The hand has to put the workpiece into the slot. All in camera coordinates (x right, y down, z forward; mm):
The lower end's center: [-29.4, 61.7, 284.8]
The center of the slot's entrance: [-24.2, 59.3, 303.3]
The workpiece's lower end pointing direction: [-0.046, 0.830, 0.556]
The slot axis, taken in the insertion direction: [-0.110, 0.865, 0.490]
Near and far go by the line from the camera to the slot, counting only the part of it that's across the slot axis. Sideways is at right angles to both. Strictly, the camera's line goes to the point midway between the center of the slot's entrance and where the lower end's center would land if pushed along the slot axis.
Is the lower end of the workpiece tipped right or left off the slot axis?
Right

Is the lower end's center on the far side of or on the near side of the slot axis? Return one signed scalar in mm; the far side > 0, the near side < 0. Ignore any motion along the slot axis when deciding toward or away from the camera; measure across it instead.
-17.2

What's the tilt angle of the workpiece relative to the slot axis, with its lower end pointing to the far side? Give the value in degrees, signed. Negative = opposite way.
4

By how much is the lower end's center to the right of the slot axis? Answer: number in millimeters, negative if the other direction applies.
-6.3
